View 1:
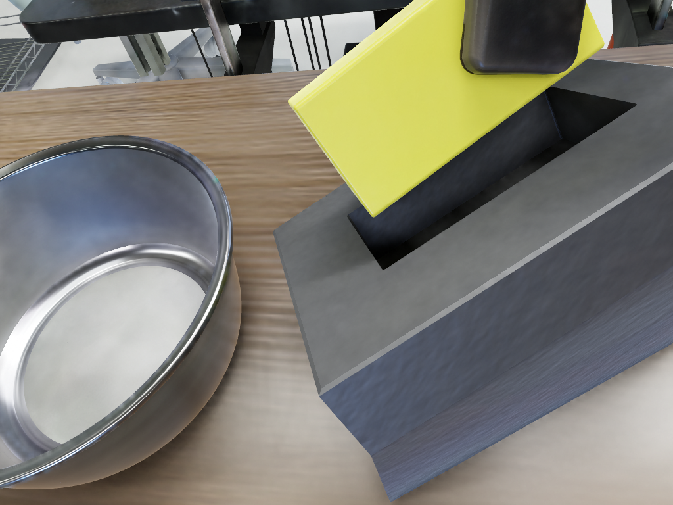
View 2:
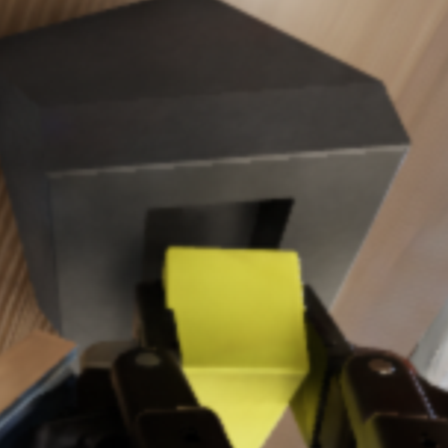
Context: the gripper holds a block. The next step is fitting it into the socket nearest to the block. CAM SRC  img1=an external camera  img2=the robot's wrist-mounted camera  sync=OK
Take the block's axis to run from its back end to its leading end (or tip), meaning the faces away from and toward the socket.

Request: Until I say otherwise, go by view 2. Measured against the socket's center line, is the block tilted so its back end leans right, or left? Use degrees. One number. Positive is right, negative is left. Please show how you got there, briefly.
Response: Leading end at (212, 311)
20 mm back along its center line: (216, 384)
If it were straight, that would be at (227, 381)
The difference has a component of 11.5 px left
At about 4.15 px/mm, that's 11.5 / 4.15 = 2.8 mm
Its back end leans asin(2.8 / 20) = 8° that way, so its leading end points right
Answer: -8
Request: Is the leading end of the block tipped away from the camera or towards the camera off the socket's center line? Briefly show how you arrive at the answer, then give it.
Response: Leading end at (212, 311)
20 mm back along its center line: (216, 384)
If it were straight, that would be at (227, 381)
The difference has a component of 1.1 px away from the camera
At about 1.77 px/mm, that's 1.1 / 1.77 = 0.6 mm
Its back end leans asin(0.6 / 20) = 2° that way, so its leading end points towards the camera
Answer: Towards
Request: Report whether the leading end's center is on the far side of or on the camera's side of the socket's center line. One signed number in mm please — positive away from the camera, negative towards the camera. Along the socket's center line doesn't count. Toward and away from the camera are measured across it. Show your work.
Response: View 2: leading end at (212, 311), socket at (204, 283)
View 1: leading end at (462, 128), socket at (472, 167)
Let g be the gap along the axis, d the offset away from view 2's camera, and s the offset to the right in view 2
s ≈ 0.3 mm
In view 2 it looks 7.5 mm out along the axis: 0.84 g + 0.54 d = 7.5
In view 1 it looks 1.8 mm across the axis (right is positive): -0.86 d + 0.51 s = 1.8
Solving: g = 10.2 mm, d = -1.9 mm
Answer: -1.9
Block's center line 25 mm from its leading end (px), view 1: (406, 35)
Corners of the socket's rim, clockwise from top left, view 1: (345, 215), (543, 85), (638, 103), (383, 270)
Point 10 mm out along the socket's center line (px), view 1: (456, 133)
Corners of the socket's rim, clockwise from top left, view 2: (146, 209), (295, 197), (248, 338), (135, 349)
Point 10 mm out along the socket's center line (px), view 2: (211, 315)
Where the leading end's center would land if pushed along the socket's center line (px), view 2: (205, 279)
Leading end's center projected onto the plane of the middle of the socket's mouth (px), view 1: (478, 163)
